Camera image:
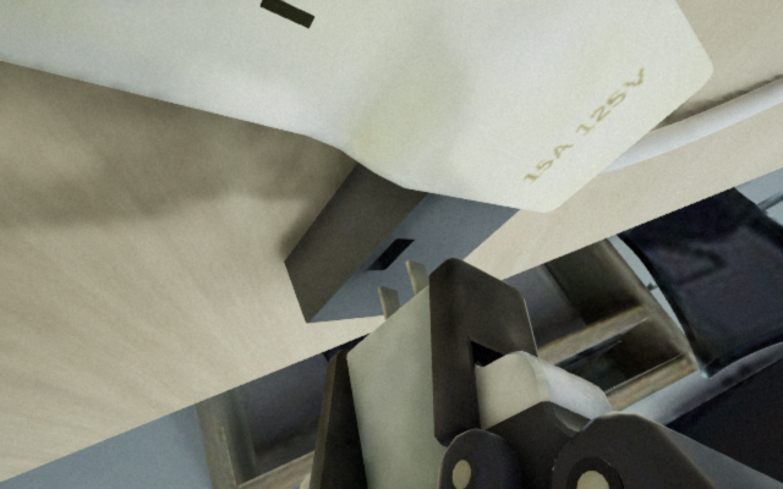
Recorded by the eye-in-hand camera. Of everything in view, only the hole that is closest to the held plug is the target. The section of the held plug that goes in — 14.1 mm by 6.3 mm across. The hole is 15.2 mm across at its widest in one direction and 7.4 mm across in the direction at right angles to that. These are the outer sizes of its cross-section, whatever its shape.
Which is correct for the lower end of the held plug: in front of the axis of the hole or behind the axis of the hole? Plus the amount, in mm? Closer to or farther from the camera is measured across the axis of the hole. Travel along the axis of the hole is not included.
in front, 0.9 mm
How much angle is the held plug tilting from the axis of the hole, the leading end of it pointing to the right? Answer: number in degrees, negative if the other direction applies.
10
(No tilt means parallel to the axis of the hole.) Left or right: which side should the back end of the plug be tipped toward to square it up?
Right
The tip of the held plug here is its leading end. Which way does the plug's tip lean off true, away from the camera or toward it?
Away
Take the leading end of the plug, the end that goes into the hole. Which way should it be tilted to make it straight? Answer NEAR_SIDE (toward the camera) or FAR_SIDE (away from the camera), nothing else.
NEAR_SIDE
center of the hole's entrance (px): (390, 255)
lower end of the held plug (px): (400, 276)
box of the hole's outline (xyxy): [366, 238, 415, 270]
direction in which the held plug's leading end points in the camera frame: [-0.20, -0.76, 0.61]
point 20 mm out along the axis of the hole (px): (420, 316)
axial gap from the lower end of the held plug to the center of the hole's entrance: 7.6 mm
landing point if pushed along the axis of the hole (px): (389, 254)
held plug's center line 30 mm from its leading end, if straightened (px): (452, 378)
